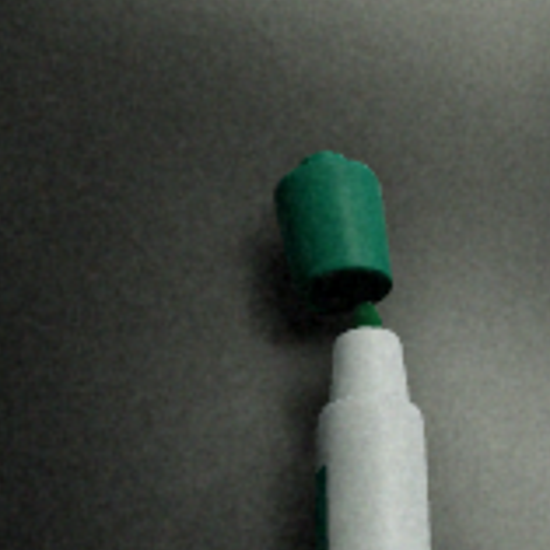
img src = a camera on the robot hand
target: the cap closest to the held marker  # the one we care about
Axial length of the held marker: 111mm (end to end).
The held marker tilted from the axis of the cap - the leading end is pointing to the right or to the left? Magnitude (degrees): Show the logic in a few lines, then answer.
Leading end at (366, 306)
30 mm back along its center line: (371, 467)
If it were straight, that would be at (389, 466)
The difference has a component of 17.9 px to the left
At about 6.18 px/mm, that's 17.9 / 6.18 = 2.9 mm
Its rear end leans asin(2.9 / 30) = 6° that way, so its leading end points to the right
So: right, 6°

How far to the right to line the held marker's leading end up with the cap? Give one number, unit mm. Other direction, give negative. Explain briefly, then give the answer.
Leading end at (366, 306), cap at (345, 292)
Gap along the axis ≈ 3.3 mm
Pushed straight in, it lands at (363, 290)
Its miss has a component of 18.7 px to the right
Scale that way ≈ 5.8 px/mm
Offset = 18.7 / 5.8 = 3.2 mm
So: -3.2
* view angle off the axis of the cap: 60°
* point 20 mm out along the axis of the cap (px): (359, 394)
